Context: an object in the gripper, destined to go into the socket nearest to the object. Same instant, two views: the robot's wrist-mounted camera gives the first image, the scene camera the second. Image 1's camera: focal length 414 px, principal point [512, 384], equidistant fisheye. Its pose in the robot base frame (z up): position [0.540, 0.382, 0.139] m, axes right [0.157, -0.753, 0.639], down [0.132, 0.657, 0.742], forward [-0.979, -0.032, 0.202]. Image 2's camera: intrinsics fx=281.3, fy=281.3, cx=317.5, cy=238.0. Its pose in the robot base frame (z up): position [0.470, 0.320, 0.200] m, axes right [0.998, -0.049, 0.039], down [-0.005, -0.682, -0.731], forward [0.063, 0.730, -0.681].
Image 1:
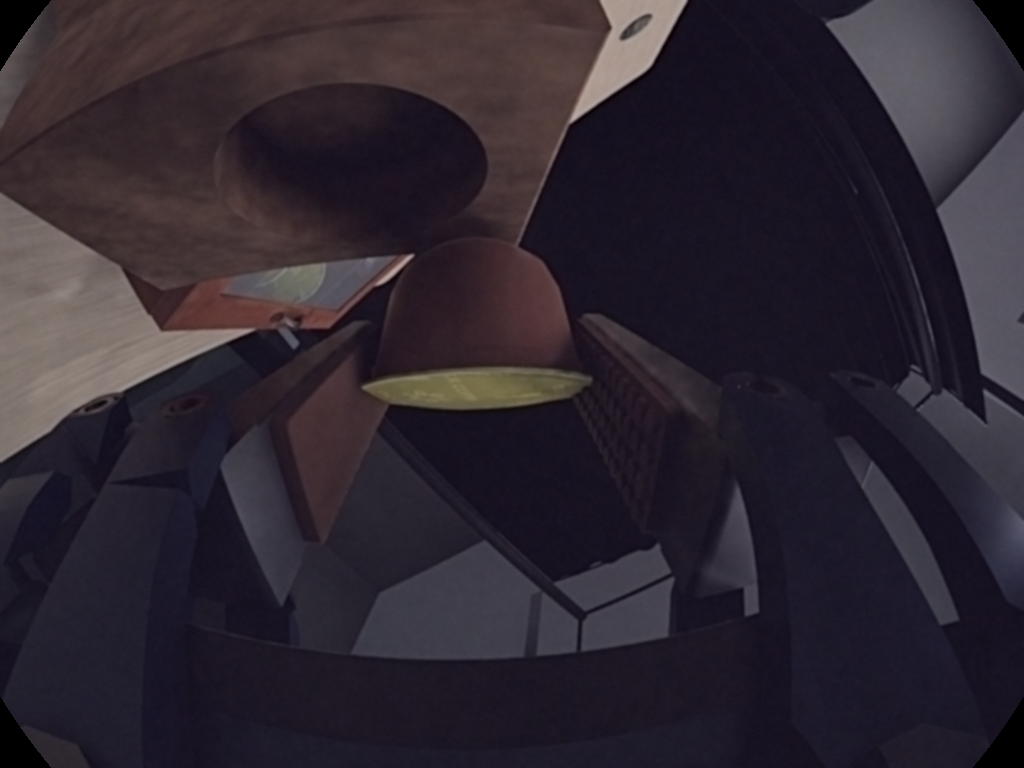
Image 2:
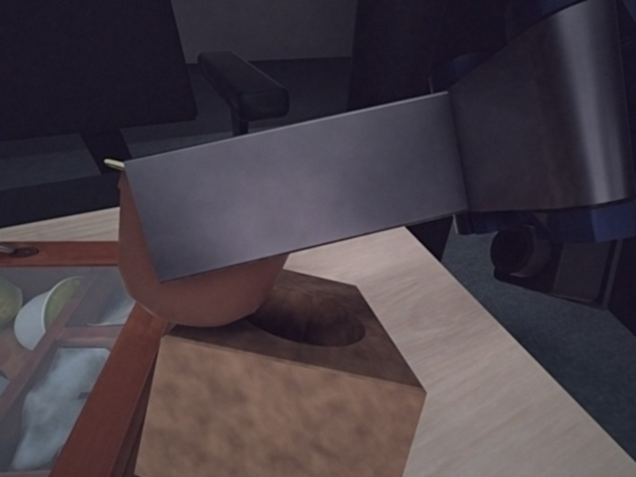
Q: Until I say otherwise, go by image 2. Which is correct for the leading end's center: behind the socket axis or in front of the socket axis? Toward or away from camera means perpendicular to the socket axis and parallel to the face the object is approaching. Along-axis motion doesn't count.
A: in front

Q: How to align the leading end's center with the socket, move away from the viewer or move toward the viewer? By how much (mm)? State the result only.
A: away, 21.5 mm

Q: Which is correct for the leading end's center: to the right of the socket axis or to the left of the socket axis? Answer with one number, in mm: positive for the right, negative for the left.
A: -34.3

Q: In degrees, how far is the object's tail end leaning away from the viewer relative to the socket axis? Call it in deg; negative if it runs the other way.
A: +3

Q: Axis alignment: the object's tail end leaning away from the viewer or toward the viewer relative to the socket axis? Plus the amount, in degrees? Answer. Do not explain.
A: away, 3 degrees
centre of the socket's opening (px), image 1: [349, 183]
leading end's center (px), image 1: [474, 255]
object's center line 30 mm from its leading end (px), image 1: [477, 376]
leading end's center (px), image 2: [190, 312]
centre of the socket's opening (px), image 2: [301, 312]
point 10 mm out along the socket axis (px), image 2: [308, 287]
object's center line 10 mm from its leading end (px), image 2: [200, 278]
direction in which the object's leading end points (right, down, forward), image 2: [-0.28, 0.96, 0.02]
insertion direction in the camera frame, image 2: [-0.24, 0.97, 0.09]
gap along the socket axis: 2.0 mm
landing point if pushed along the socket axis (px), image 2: [189, 319]
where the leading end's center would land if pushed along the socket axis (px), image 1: [474, 248]

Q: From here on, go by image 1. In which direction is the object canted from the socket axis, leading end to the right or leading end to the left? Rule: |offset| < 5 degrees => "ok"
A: ok

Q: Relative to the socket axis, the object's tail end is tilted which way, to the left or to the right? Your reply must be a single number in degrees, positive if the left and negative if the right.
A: +4
